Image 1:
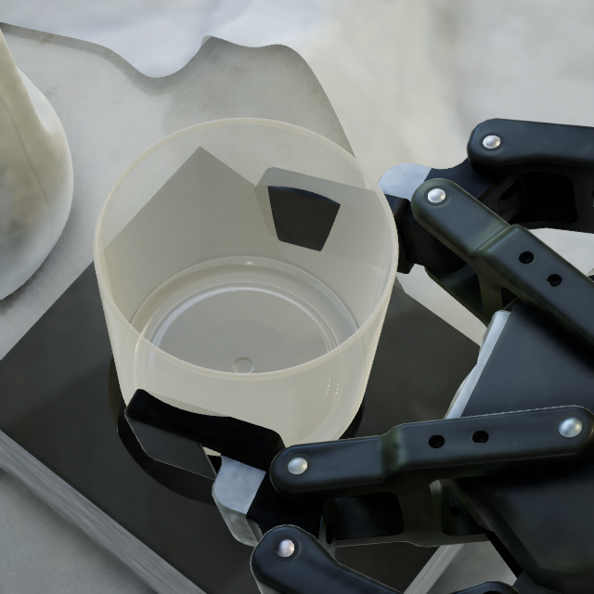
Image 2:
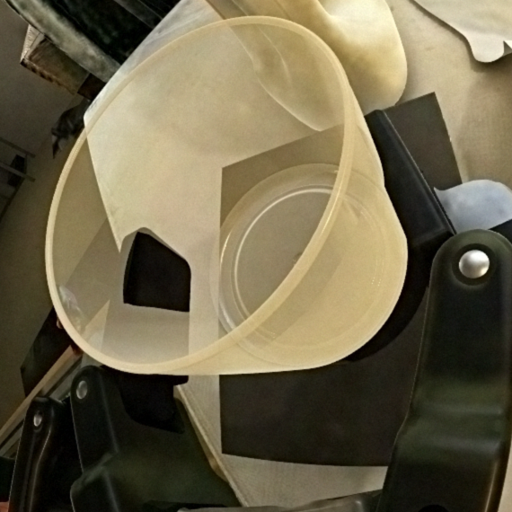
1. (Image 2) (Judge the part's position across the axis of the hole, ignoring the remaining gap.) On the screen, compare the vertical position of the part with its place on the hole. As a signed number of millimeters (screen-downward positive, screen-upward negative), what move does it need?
-3.3 mm
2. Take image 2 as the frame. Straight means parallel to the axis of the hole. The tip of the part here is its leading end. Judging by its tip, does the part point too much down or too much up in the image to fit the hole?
down
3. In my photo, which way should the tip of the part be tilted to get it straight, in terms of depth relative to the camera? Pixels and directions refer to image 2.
Toward the camera
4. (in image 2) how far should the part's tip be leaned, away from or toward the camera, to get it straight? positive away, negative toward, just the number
-3.5°
